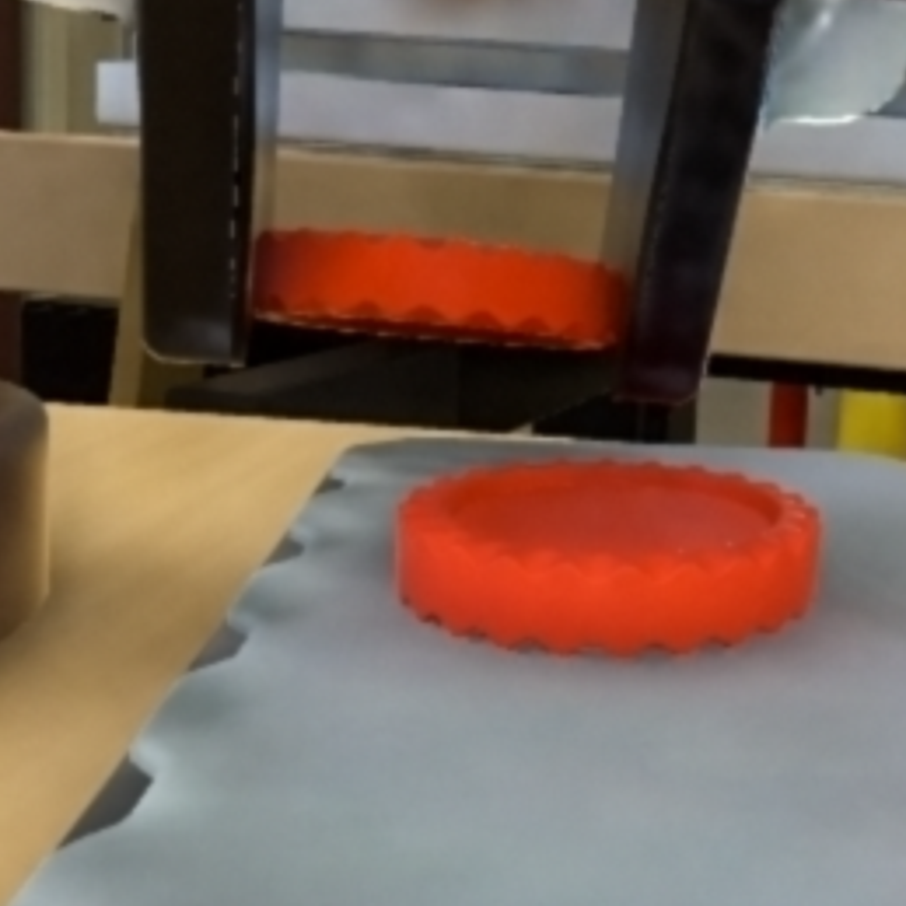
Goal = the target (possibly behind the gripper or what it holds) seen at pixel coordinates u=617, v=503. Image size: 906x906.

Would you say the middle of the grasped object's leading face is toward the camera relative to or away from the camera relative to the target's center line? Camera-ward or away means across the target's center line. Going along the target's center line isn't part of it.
Away

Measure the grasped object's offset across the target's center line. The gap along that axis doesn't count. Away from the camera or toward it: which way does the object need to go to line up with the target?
toward

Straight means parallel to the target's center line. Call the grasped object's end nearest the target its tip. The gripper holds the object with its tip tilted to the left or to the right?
The tip is tilted to the left.

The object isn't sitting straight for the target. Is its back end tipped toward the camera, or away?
Away

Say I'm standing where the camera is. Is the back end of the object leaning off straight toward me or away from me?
Away
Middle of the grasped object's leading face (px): (438, 332)
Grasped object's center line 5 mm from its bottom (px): (444, 273)
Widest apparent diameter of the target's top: 424 px
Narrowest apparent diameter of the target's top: 107 px
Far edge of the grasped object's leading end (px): (446, 340)
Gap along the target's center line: 10 mm
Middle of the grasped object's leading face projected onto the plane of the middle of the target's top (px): (434, 452)
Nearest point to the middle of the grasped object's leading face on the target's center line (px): (624, 370)
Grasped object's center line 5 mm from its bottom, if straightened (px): (440, 273)
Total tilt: 11.6 deg
